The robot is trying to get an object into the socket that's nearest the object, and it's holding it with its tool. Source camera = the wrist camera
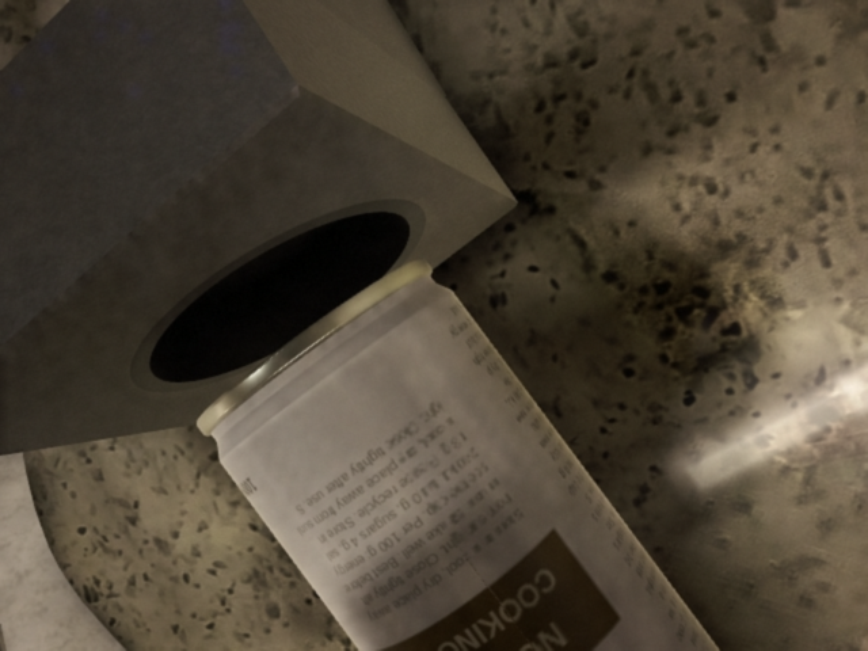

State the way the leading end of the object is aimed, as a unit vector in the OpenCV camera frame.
[-0.60, -0.80, 0.01]
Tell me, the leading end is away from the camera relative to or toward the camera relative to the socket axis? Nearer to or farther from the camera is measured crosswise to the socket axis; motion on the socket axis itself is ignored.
away
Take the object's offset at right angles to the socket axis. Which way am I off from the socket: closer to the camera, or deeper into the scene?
Deeper into the scene.
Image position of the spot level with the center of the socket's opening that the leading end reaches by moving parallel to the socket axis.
(291, 306)
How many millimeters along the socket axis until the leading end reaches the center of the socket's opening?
7.7 mm
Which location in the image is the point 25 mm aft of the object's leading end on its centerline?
(393, 449)
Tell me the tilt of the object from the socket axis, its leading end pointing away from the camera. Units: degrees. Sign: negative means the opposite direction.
-10.6
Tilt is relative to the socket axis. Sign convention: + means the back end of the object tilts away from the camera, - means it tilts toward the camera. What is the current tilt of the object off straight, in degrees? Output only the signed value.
+10.6
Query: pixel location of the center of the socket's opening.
(286, 301)
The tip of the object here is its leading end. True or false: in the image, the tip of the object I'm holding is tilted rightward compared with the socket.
False
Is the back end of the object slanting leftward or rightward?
It slants rightward.
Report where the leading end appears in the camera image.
(312, 340)
